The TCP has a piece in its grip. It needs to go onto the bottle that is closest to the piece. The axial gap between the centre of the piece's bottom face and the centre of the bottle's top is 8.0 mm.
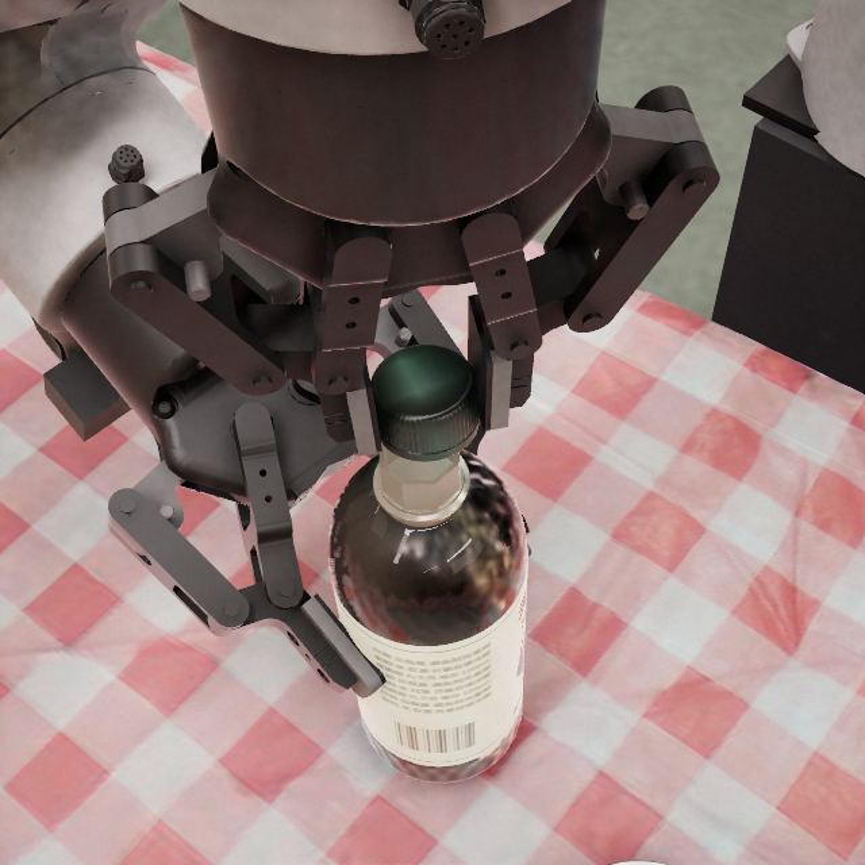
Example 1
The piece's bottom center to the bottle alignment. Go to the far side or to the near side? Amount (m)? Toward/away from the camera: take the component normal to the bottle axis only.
0.0045 m to the near side
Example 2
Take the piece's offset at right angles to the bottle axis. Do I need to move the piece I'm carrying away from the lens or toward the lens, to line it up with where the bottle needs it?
I need to move it toward the lens.
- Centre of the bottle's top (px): (419, 451)
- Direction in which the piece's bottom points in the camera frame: [0.07, 0.64, 0.77]
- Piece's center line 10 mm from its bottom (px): (424, 398)
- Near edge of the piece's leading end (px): (430, 462)
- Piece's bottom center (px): (427, 421)
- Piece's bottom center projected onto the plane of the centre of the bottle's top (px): (428, 437)
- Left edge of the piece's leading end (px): (375, 426)
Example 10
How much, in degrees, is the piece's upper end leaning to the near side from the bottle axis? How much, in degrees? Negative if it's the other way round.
-5
